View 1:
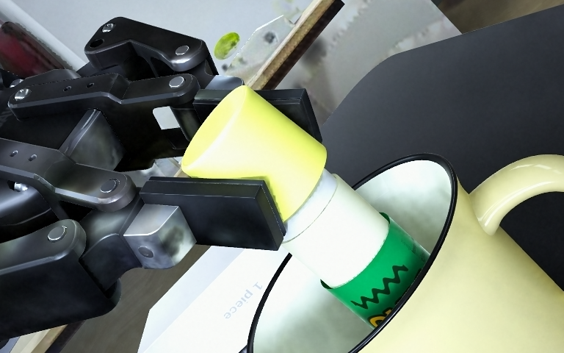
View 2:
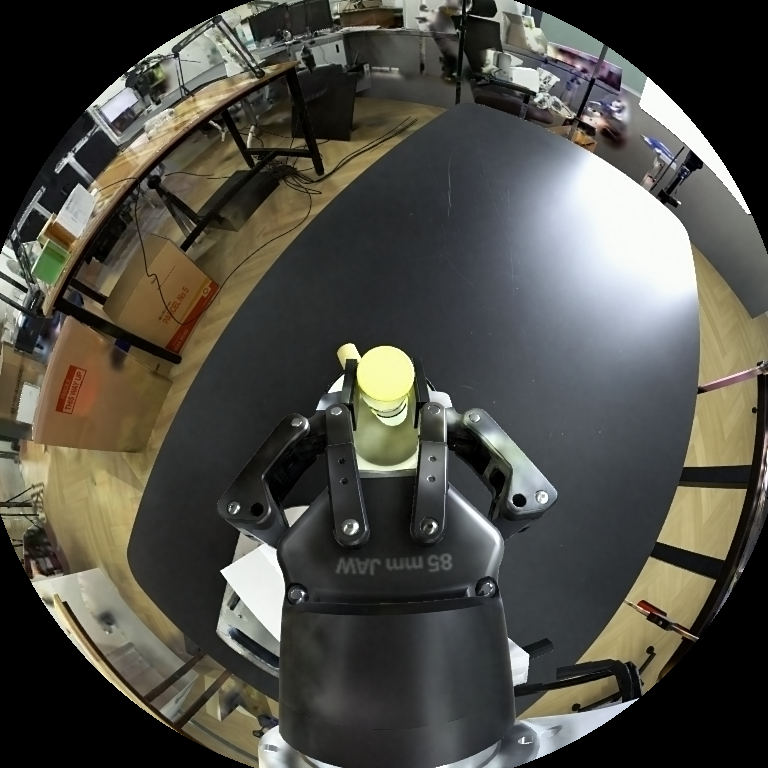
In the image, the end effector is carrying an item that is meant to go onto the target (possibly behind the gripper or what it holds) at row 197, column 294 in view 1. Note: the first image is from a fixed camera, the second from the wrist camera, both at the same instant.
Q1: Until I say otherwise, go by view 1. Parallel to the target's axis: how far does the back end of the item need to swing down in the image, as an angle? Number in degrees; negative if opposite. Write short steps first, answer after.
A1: Leading end at (292, 186)
20 mm back along its center line: (239, 146)
If it were straight, that would be at (241, 142)
The difference has a component of 4.8 px down in the image
At about 3.51 px/mm, that's 4.8 / 3.51 = 1.4 mm
Its back end leans asin(1.4 / 20) = 4° that way, so its leading end points up in the image
Final answer: -4
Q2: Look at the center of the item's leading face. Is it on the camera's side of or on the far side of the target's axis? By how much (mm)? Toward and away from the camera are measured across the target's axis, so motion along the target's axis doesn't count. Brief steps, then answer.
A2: Leading end at (292, 186), target at (294, 197)
Gap along the axis ≈ 3.3 mm
Pushed straight on, it lands at (300, 193)
Its miss has a component of 1.7 px towards the camera
Scale that way ≈ 0.95 px/mm
Offset = 1.7 / 0.95 = 1.8 mm
Final answer: camera's side, 1.8 mm
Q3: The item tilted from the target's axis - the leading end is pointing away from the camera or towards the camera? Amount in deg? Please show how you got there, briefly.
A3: If it were straight, the item would be seen about 75° from end-on
It's seen about 70° from end-on
Its back end leans 75 - 70 = 5° towards the camera, so its leading end points away from the camera
Final answer: away, 5°
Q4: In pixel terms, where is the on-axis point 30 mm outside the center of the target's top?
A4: (218, 131)
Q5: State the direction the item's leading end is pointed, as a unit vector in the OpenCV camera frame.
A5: [0.75, 0.57, 0.32]
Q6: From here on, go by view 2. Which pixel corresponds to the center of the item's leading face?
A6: (383, 385)
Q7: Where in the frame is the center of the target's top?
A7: (384, 390)
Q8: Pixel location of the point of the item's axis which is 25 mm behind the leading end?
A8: (385, 375)
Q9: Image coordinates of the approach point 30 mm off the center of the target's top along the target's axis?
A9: (380, 379)
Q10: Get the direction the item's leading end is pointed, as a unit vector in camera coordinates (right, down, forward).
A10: [-0.04, 0.23, 0.97]
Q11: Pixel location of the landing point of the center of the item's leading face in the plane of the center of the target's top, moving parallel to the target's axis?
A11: (384, 386)
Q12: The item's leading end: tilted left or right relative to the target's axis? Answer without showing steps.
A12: left
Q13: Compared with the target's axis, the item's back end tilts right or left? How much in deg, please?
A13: right, 6°
